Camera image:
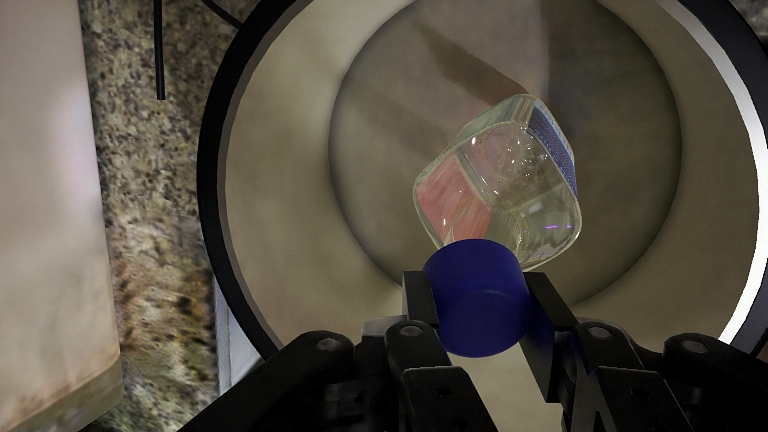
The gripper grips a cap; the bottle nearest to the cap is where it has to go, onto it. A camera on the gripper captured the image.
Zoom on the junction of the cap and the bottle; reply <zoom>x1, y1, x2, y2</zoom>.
<zoom>390, 180, 580, 370</zoom>
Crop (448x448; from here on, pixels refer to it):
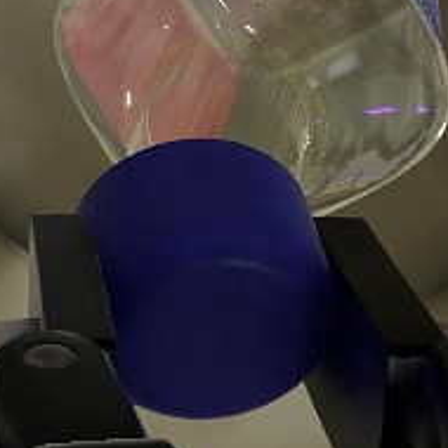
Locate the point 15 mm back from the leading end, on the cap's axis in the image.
(207, 313)
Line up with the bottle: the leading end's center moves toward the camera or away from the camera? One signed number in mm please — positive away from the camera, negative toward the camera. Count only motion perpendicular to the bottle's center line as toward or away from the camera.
+0.2
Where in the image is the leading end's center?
(188, 235)
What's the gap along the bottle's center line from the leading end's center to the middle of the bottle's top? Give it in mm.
25.7 mm
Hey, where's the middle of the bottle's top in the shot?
(212, 163)
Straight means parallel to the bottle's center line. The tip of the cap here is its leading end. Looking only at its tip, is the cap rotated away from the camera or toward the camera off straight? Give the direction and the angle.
Toward the camera, 9°
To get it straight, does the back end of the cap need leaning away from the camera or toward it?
Toward the camera
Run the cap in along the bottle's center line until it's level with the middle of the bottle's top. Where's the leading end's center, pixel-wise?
(213, 163)
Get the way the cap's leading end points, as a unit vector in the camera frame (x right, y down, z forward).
[-0.02, -0.53, 0.85]
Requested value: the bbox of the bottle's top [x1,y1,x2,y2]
[126, 81, 301, 243]
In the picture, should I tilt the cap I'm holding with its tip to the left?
No
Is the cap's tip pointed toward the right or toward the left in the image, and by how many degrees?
Toward the left, 20°
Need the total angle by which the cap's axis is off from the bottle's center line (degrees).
22
